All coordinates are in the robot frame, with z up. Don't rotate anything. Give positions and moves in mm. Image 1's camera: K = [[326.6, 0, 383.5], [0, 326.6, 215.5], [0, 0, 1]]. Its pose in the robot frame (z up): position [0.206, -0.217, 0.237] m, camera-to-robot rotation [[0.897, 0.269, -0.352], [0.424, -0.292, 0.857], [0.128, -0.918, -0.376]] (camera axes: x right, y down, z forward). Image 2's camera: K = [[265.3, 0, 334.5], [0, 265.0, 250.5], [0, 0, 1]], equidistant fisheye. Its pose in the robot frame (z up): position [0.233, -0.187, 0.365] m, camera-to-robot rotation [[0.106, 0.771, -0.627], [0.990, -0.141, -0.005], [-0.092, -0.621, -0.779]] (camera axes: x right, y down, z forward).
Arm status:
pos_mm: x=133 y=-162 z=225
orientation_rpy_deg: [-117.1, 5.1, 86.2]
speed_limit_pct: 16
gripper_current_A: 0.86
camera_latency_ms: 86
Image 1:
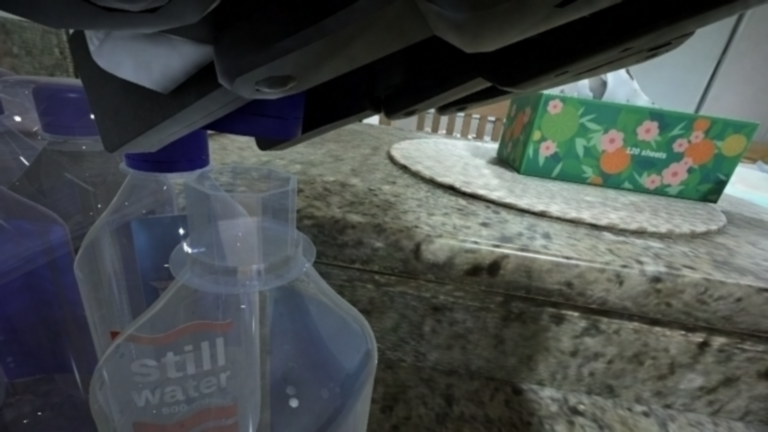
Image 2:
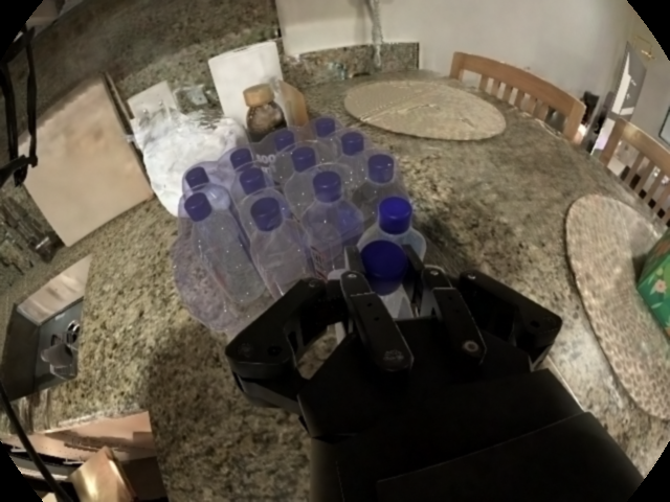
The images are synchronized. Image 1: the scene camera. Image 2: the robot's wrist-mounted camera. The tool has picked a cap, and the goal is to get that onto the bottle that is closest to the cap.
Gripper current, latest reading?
0.86 A

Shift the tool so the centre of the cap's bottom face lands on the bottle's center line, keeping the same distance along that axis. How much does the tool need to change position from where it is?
x=5 y=-2 z=0

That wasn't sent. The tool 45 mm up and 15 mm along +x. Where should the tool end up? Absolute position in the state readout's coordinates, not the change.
x=148 y=-162 z=270
